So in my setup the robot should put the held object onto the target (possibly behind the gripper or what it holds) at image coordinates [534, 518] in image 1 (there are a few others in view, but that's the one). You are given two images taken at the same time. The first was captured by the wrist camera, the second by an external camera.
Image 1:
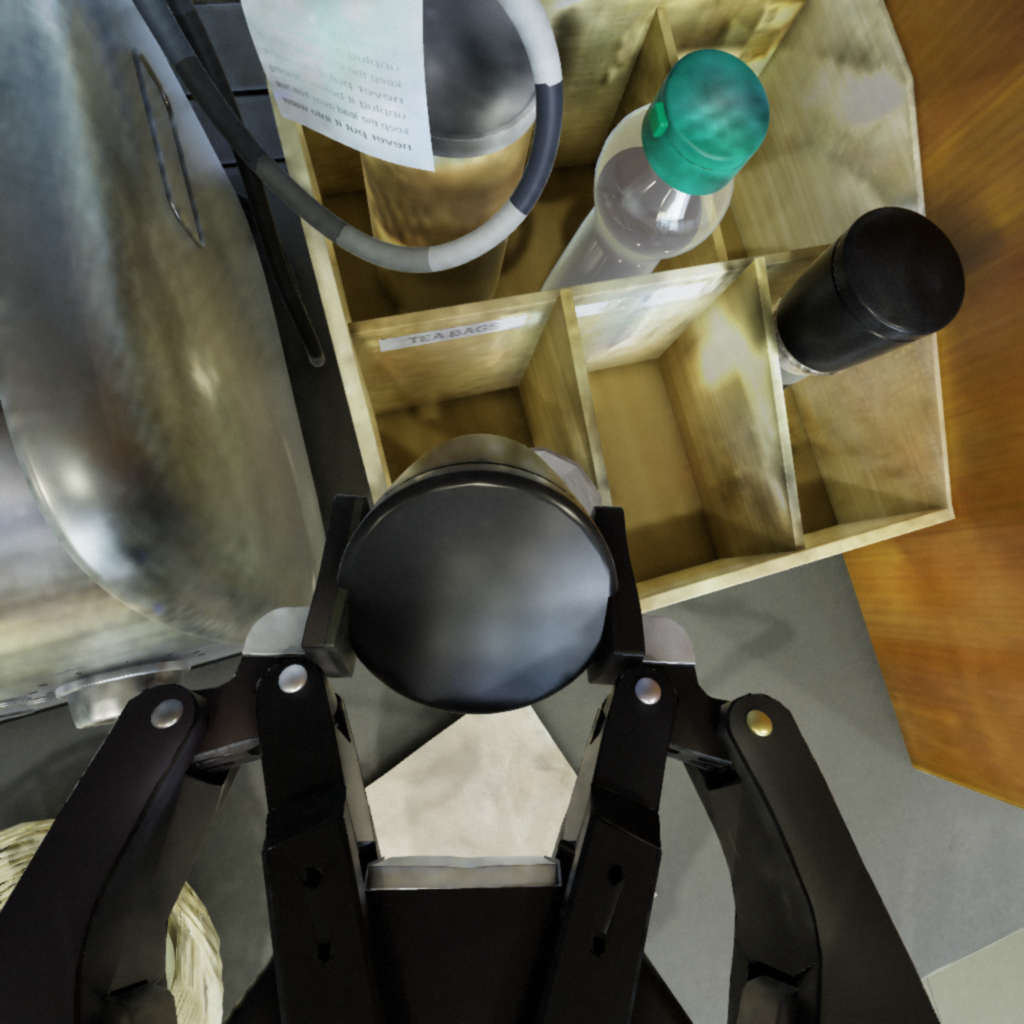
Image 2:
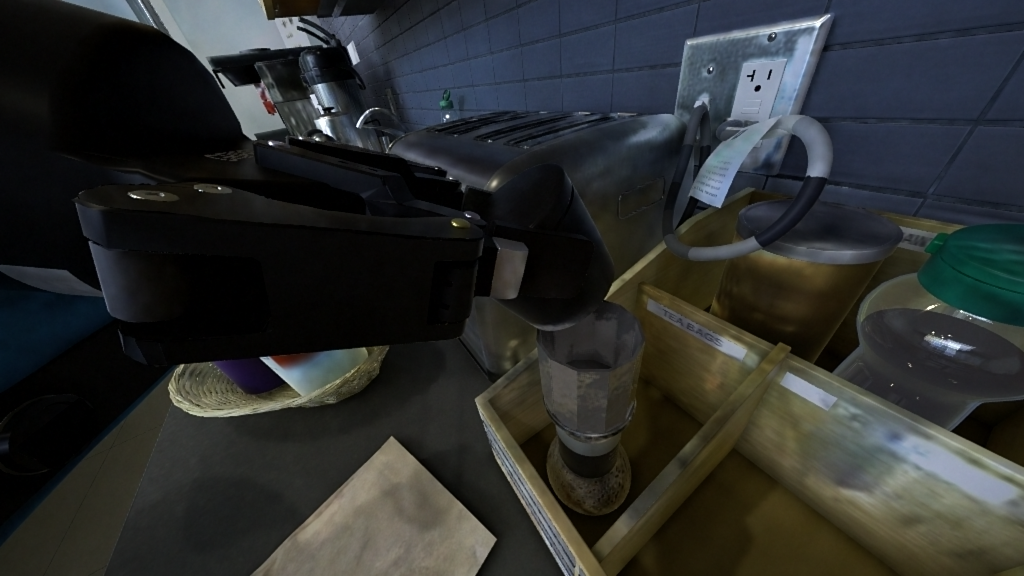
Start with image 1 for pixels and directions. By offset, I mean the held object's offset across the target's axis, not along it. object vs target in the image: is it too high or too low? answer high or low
low
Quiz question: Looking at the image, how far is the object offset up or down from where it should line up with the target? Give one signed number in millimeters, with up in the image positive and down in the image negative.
-1.1 mm
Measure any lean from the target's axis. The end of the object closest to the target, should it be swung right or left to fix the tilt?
It should be swung left.
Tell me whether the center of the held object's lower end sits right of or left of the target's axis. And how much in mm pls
18.9 mm left
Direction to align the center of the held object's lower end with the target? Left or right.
Right
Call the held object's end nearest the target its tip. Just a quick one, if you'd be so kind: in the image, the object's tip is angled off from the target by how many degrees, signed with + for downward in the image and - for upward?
-30°
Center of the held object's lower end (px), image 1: (481, 514)
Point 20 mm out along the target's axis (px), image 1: (547, 508)
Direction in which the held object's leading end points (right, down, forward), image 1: [-0.06, -0.37, 0.93]
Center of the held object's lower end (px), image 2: (567, 287)
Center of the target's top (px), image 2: (587, 329)
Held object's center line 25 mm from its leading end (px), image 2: (538, 255)
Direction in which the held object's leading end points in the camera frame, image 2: [0.62, 0.59, 0.52]
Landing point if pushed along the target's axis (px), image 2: (567, 307)
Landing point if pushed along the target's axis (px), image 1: (477, 520)
